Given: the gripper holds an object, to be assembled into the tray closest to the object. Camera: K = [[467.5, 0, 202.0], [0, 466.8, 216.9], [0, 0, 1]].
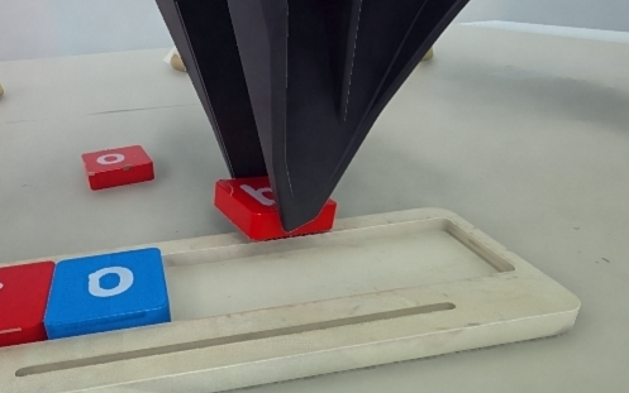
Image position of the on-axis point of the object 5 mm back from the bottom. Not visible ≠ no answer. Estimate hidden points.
(272, 202)
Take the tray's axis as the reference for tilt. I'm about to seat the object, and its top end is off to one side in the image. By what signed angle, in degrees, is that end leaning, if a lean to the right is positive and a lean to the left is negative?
6.2°
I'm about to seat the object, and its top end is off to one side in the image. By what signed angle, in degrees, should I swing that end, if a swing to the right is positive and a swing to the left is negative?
-6.2°
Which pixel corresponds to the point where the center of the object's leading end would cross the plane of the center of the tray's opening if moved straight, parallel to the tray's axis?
(271, 224)
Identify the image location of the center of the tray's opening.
(321, 262)
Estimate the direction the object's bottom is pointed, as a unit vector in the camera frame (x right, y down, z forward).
[-0.05, 0.91, 0.41]
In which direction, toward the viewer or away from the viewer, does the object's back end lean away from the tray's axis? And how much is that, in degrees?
away, 3.8 degrees
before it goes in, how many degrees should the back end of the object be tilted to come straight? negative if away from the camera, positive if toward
+3.8°
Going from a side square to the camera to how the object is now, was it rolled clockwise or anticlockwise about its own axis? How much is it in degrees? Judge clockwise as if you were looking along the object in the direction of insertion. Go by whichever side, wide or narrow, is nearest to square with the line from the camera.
anticlockwise, 33.3 degrees
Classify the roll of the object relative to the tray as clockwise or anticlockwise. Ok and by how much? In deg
anticlockwise, 14.0 degrees
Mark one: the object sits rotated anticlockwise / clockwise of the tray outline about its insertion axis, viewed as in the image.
anticlockwise
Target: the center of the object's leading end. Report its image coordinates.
(271, 216)
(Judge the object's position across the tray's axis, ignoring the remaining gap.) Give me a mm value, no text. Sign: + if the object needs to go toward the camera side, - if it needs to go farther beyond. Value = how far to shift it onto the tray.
23.6
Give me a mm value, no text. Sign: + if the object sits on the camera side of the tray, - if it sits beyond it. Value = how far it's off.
-23.6
